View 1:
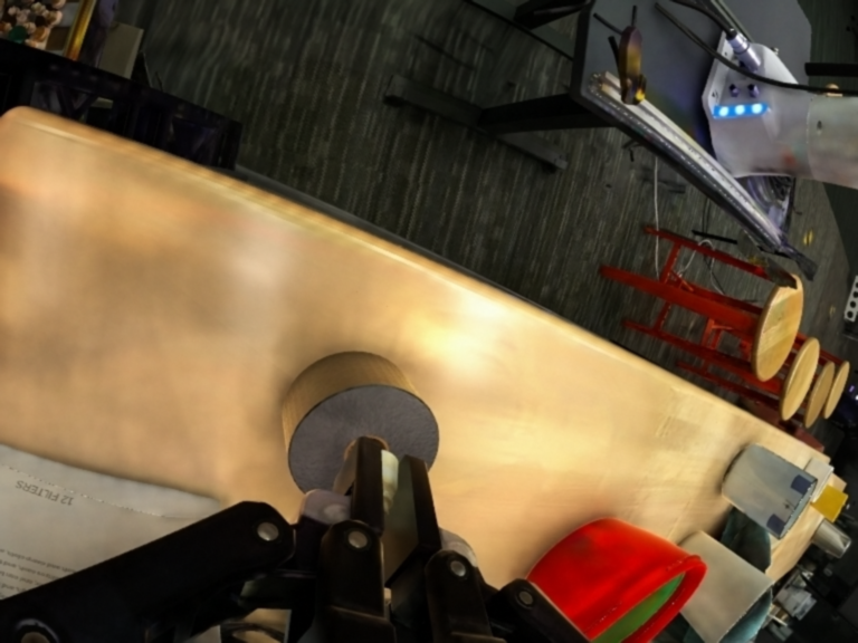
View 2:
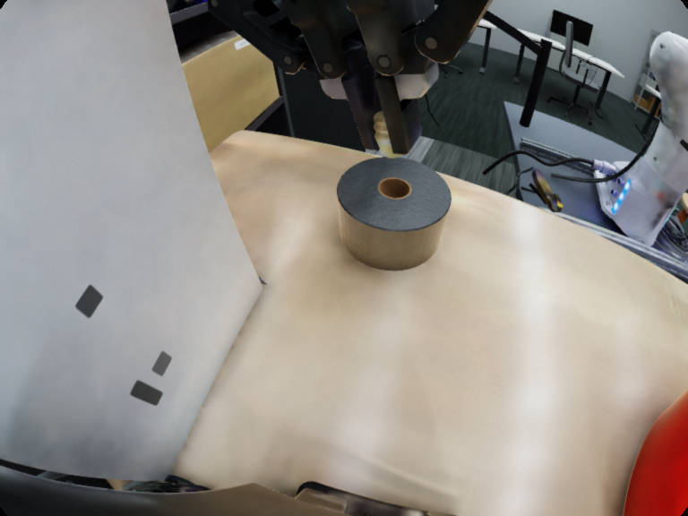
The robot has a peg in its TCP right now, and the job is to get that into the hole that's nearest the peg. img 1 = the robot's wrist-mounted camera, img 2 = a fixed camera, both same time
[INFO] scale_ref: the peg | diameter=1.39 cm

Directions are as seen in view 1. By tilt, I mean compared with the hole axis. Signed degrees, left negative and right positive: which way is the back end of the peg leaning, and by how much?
-22°
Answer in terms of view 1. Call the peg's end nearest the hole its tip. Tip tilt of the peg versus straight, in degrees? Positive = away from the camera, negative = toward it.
-4°
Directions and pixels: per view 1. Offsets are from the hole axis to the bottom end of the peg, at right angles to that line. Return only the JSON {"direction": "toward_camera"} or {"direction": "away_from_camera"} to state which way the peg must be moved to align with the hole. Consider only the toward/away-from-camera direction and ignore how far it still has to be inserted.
{"direction": "away_from_camera"}
